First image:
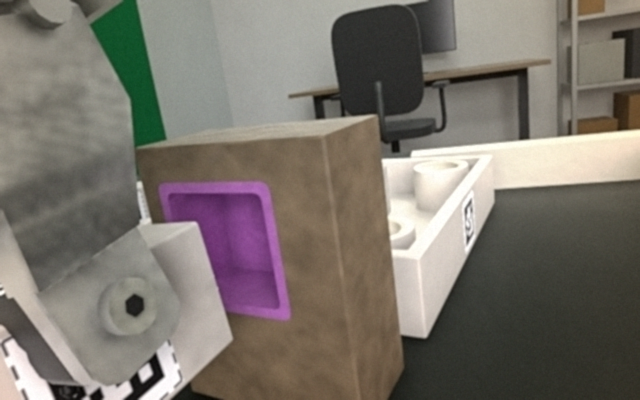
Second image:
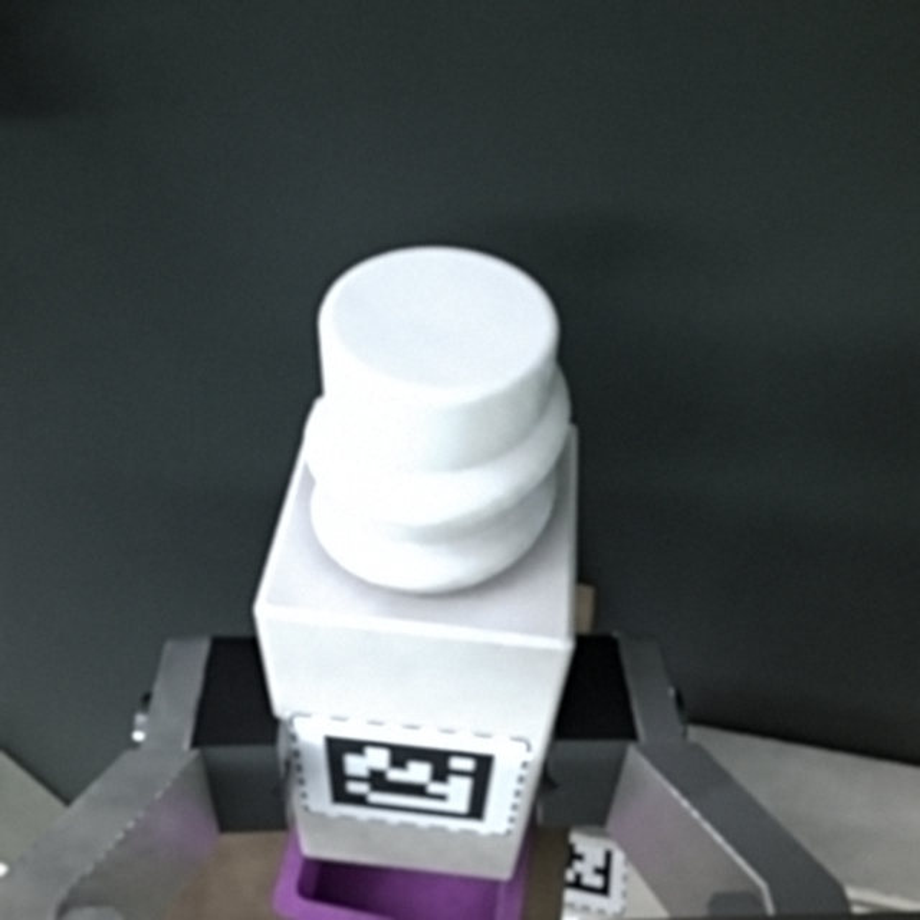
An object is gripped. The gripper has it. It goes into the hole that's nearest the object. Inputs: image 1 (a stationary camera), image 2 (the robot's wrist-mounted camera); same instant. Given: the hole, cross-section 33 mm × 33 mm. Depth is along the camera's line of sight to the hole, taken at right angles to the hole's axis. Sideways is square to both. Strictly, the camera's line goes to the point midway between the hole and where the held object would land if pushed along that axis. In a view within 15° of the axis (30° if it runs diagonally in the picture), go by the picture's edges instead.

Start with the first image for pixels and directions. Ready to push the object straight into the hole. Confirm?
No. Twist the object 5 deg clockwise, as seen from its tail end. Then slide it straight in.
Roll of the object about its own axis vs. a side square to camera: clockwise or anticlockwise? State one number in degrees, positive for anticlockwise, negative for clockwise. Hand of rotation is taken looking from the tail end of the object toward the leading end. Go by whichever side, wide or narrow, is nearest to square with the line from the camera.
-23
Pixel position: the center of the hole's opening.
(222, 250)
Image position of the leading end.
(171, 281)
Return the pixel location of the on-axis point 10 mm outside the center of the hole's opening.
(197, 264)
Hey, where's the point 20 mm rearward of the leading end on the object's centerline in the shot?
(101, 326)
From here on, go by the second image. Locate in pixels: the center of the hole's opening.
(415, 815)
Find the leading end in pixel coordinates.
(419, 768)
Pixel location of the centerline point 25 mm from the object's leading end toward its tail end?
(423, 686)
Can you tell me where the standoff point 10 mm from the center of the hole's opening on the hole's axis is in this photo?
(417, 793)
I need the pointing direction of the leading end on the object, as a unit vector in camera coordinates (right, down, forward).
[-0.05, 0.68, 0.73]
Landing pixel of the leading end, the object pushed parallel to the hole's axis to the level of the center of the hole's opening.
(416, 814)
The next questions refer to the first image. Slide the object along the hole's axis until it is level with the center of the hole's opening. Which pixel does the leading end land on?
(222, 250)
